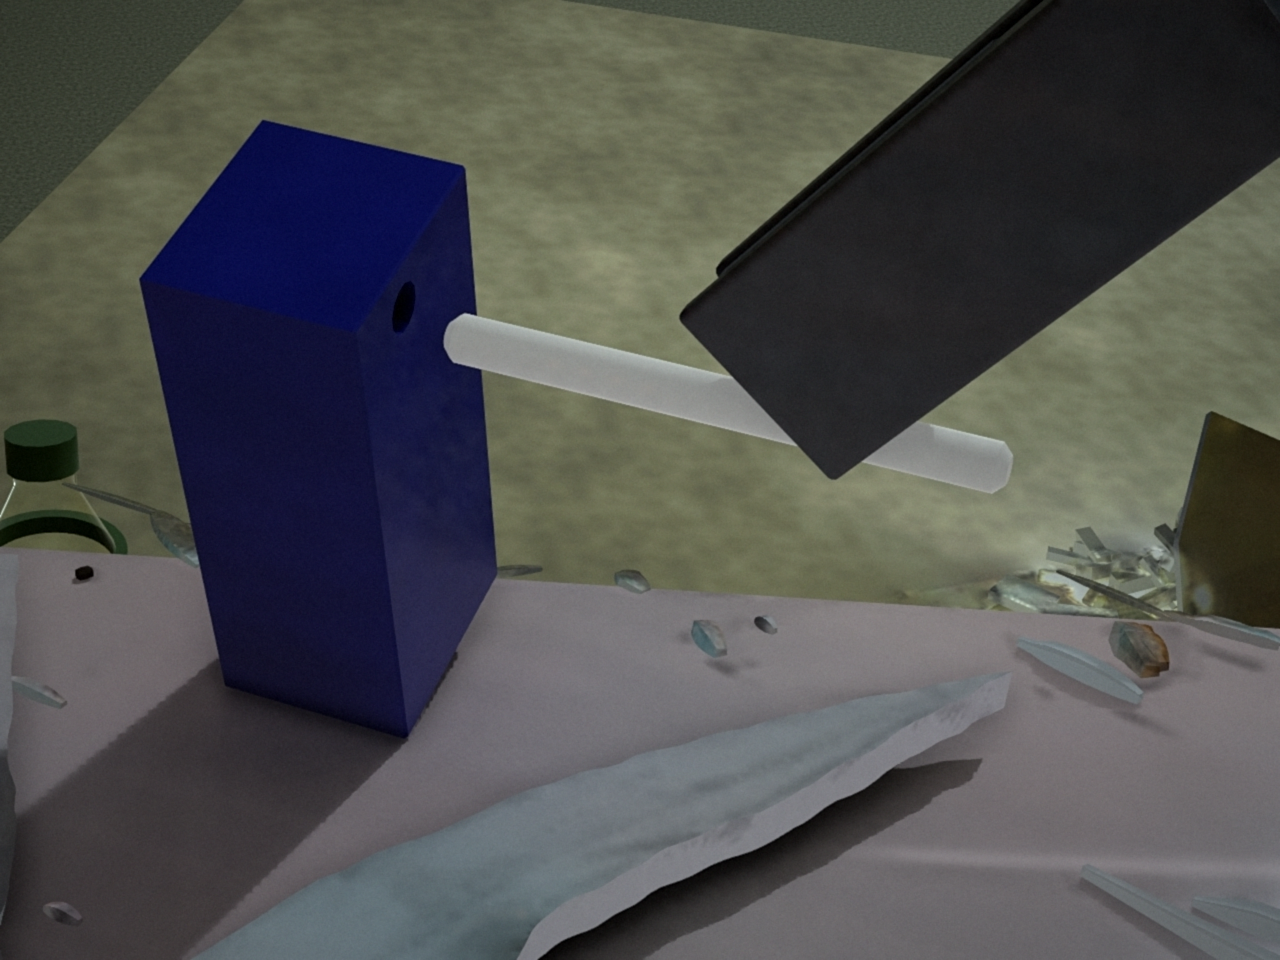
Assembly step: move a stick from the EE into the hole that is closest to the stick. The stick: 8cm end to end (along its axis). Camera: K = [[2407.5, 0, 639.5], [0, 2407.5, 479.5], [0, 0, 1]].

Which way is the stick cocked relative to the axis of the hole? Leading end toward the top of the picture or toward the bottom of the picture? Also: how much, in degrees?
0°
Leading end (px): [449, 335]
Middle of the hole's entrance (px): [403, 308]
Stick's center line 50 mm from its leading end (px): [791, 417]
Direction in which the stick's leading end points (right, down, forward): [-0.94, -0.24, 0.26]
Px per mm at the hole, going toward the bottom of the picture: 7.1
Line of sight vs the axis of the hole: 69°
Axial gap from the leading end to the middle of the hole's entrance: 7.6 mm
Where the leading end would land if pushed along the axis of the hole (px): [399, 323]
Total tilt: 1°
